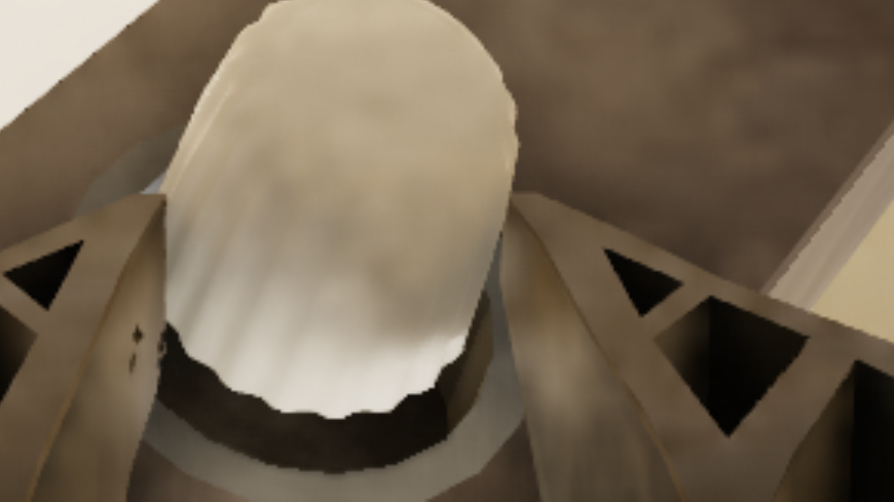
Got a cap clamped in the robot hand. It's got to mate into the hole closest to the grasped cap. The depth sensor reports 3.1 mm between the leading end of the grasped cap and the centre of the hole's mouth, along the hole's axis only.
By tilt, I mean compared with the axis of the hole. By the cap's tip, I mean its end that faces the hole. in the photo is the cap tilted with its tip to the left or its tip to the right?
left
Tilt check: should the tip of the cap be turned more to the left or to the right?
right
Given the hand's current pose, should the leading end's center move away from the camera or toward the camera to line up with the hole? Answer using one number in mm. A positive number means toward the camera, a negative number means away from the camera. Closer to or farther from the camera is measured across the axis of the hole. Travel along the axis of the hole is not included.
-0.5
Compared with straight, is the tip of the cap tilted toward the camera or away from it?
The tip is tilted 4° away from the camera.
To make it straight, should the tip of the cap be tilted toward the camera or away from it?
The tip should be tilted 4° toward the camera.
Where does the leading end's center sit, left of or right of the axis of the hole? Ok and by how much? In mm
0.1 mm left
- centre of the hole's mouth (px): (300, 299)
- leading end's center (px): (310, 265)
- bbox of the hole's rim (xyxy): [105, 147, 492, 471]
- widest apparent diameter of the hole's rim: 401 px
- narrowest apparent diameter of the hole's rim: 312 px
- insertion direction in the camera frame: [-0.18, 0.78, 0.60]
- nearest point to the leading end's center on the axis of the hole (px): (314, 258)
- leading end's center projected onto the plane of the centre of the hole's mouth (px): (296, 307)
